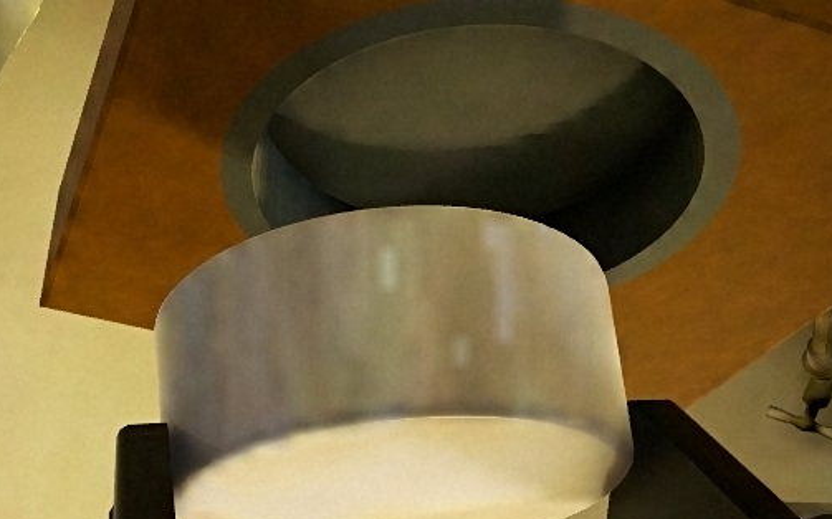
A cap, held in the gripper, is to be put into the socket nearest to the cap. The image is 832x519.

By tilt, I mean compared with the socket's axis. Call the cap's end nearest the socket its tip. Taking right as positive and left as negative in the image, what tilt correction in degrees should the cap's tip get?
7°

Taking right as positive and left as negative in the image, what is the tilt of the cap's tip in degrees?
-7°

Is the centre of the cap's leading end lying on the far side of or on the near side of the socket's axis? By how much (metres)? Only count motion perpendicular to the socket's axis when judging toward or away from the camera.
0.0032 m to the near side

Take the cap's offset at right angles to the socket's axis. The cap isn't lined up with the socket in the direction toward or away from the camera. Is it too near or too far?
Too near

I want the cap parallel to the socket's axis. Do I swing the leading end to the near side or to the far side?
far side

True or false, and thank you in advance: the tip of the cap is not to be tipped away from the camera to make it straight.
False
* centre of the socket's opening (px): [471, 184]
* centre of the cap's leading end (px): [376, 315]
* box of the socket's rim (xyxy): [252, 25, 702, 301]
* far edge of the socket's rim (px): [464, 301]
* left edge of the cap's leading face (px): [158, 340]
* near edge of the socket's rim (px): [479, 24]
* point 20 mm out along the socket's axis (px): [473, 298]
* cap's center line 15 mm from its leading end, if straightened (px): [373, 411]
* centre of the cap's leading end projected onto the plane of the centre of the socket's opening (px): [379, 172]
